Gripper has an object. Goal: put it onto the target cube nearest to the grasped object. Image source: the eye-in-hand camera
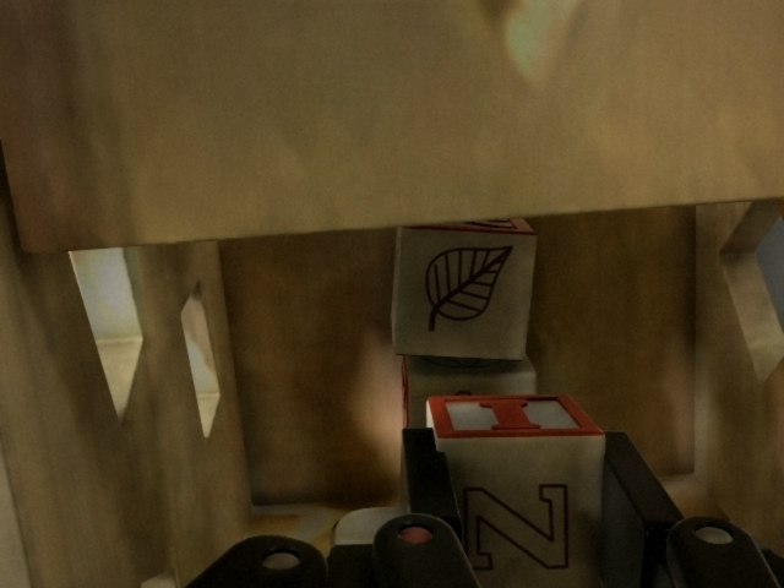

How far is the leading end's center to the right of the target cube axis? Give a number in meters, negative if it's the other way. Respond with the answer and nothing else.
0.004
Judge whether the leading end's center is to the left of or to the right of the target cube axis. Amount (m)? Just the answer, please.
0.004 m right
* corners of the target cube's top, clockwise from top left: [404, 375], [538, 371], [537, 492], [407, 496]
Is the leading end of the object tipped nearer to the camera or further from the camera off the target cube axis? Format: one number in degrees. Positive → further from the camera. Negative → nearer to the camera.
7
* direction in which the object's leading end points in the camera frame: [-0.03, -0.13, 0.99]
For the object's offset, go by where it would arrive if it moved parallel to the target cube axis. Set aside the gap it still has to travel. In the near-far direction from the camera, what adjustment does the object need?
Move it farther from the camera.
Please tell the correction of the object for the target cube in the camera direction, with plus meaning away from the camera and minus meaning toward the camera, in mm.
+2 mm
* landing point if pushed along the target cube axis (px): [484, 423]
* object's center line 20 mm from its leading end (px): [513, 500]
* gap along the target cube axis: 0.023 m
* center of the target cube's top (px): [472, 435]
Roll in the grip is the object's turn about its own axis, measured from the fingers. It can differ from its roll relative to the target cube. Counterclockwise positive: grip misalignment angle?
+2°
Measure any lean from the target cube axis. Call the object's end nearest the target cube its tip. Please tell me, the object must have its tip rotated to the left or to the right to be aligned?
To the right.
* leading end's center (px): [497, 466]
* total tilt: 7°
